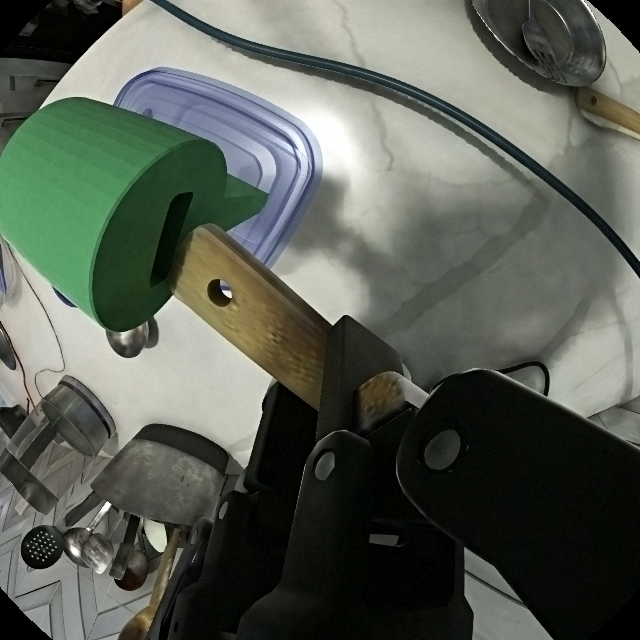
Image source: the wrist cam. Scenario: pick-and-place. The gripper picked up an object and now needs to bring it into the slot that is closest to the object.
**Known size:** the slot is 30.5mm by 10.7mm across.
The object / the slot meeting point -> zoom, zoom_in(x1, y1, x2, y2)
zoom_in(80, 180, 400, 500)
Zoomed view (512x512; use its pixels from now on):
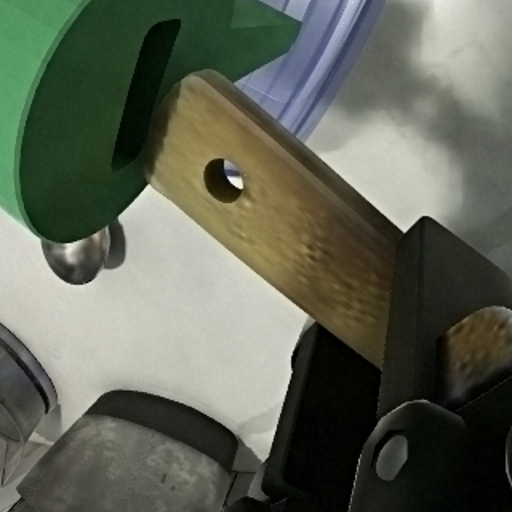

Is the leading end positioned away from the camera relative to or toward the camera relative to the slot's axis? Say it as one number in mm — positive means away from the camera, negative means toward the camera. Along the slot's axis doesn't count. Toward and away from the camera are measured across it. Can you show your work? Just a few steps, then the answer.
Leading end at (161, 113), slot at (142, 98)
Gap along the axis ≈ 2.3 mm
Pushed straight in, it lands at (152, 108)
Its miss has a component of 13.6 px away from the camera
Scale that way ≈ 2.23 px/mm
Offset = 13.6 / 2.23 = 6.1 mm
Answer: 6.1

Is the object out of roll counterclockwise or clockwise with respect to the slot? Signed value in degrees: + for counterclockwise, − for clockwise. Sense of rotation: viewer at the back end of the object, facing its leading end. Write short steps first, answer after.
Across its leading end, its midline runs from (145, 149) to (179, 74)
Matched to the slot, that would run from (145, 149) to (179, 74)
So it's rolled about 0°
Answer: 0
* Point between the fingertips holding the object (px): (404, 305)
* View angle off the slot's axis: 63°
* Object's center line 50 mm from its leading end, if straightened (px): (388, 245)
